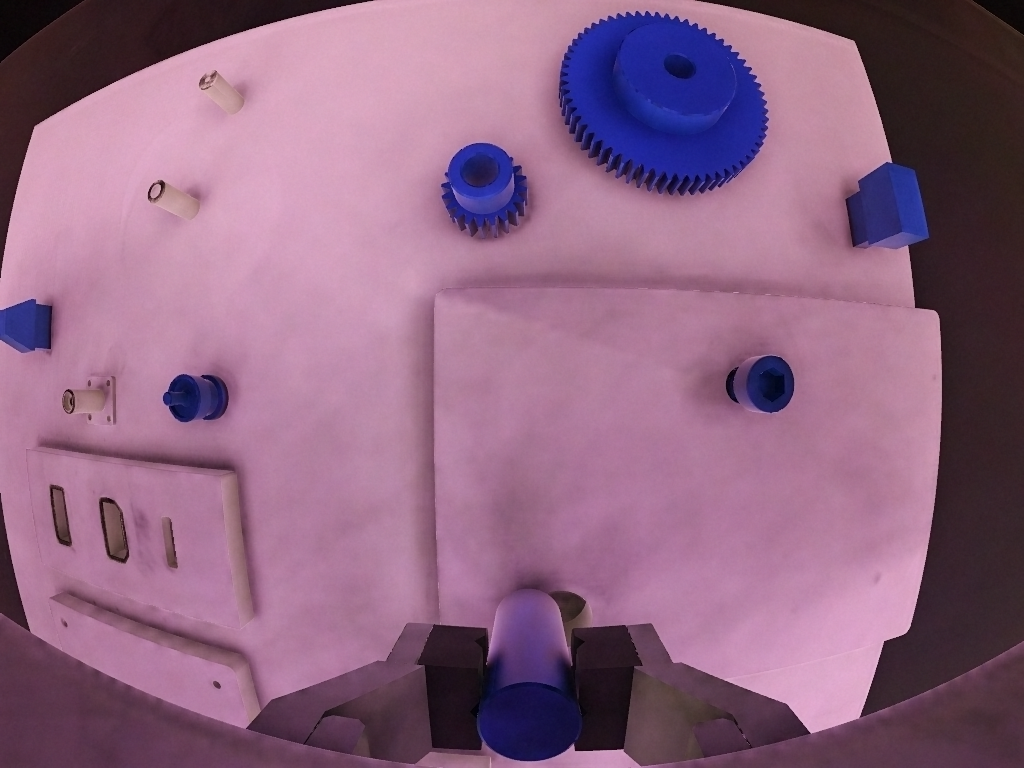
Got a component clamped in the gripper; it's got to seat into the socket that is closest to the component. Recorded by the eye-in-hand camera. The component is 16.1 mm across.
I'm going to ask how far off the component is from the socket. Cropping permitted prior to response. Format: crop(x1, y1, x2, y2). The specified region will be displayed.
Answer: crop(370, 488, 650, 768)
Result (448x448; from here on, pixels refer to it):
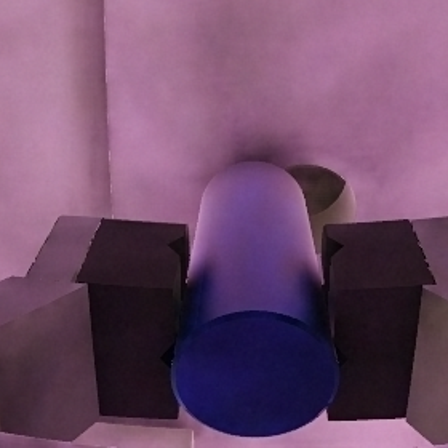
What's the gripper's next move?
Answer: Tilt the component's rear end 6.8 degrees away from the camera, pivoting on its leading end. Shift the component 7.6 mm right and 2.1 mm away from the camera. Then guide it straight in.
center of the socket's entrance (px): [302, 212]
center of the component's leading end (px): [253, 207]
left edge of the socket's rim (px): [248, 215]
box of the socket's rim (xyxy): [249, 165, 356, 256]
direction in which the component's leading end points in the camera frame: [0.03, 0.12, 0.99]
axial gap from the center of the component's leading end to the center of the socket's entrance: 1.4 mm
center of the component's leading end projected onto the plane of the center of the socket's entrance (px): [253, 203]
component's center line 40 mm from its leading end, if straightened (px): [251, 369]
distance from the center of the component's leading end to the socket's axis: 7.9 mm
